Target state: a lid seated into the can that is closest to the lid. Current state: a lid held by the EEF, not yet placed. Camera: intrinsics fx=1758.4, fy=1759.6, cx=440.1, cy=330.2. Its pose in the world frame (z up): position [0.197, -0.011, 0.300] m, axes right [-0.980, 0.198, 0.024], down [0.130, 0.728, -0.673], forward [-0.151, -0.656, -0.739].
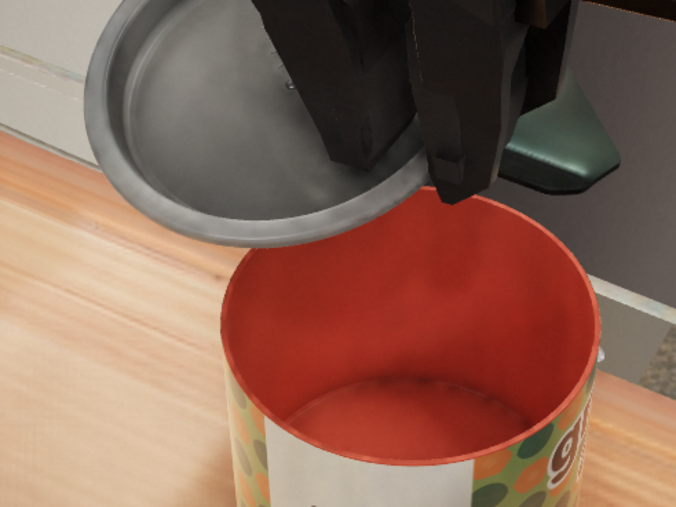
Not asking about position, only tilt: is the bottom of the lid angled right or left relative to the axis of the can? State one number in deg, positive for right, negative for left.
10.5

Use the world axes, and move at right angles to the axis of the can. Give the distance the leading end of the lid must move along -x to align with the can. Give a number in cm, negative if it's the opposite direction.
1.5

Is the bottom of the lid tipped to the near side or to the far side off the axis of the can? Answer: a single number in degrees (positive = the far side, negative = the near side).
12.5

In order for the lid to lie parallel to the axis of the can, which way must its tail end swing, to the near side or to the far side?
far side

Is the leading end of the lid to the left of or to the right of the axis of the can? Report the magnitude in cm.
1.9 cm left

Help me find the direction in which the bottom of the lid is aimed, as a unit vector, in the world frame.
[-0.21, -0.18, -0.96]

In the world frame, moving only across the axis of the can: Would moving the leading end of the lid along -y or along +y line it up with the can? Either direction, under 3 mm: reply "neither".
+y

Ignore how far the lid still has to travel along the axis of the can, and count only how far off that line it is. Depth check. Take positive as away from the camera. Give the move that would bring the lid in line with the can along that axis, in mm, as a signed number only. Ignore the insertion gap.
-23

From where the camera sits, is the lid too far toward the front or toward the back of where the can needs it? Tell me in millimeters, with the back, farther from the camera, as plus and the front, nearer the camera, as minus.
+23 mm

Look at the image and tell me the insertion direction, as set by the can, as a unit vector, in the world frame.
[0.00, 0.00, -1.00]

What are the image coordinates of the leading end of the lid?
(291, 91)

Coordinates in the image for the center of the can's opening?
(411, 315)

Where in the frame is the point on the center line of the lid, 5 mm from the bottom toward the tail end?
(284, 73)

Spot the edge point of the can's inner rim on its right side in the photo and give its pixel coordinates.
(594, 311)

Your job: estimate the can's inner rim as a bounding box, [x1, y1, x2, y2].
[227, 189, 592, 459]

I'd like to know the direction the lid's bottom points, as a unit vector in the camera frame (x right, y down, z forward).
[0.15, 0.49, 0.86]

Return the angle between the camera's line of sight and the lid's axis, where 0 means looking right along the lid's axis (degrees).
39.4

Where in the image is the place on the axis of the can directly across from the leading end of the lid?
(413, 187)

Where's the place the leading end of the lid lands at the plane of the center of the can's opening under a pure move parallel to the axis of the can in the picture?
(297, 219)
